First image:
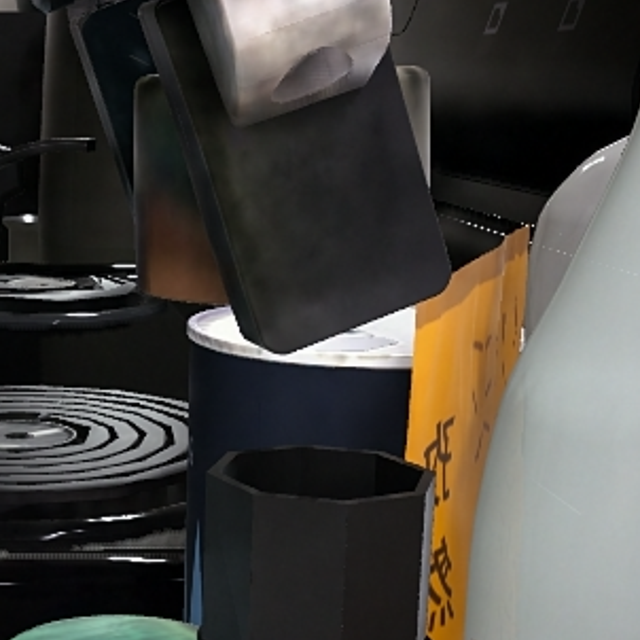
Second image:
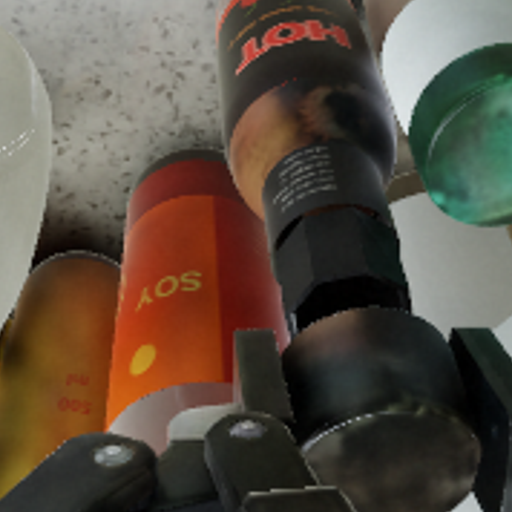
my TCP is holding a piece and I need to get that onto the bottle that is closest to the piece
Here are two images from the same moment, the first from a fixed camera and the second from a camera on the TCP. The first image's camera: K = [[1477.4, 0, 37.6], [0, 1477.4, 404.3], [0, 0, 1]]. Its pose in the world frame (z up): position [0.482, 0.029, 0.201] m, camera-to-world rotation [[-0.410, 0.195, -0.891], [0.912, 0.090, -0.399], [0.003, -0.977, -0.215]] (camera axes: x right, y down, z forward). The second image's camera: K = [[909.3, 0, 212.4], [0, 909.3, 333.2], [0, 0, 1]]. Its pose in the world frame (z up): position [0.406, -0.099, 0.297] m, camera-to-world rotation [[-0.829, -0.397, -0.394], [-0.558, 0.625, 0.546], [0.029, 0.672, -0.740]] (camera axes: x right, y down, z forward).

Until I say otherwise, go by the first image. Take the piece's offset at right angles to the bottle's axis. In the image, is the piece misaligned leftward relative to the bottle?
Yes
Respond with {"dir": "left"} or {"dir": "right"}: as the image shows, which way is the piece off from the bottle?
{"dir": "left"}
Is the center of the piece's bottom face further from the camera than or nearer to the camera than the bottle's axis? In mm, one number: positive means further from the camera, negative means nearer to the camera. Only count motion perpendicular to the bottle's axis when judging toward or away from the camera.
-3.8
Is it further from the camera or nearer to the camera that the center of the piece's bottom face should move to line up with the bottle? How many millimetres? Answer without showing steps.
3.8 mm further
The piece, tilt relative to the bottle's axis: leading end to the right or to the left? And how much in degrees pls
1° right
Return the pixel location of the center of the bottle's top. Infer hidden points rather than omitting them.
[320, 472]
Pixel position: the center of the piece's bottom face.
[279, 286]
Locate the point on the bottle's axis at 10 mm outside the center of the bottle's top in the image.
[323, 392]
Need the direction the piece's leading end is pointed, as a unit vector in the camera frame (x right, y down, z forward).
[0.02, 0.97, 0.23]
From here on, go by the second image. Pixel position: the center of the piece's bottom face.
[362, 375]
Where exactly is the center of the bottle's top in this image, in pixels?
[349, 320]
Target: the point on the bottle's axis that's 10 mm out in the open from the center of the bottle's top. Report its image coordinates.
[356, 352]
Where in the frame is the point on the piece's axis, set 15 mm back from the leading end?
[375, 434]
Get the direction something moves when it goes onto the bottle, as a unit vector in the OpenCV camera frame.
[-0.03, -0.67, 0.74]
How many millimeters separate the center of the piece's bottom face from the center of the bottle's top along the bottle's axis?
23.4 mm
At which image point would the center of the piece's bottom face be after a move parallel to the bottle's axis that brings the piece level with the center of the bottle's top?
[345, 295]
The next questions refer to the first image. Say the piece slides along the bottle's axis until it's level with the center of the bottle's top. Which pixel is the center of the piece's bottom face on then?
[271, 477]
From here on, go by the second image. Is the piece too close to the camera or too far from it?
Too close
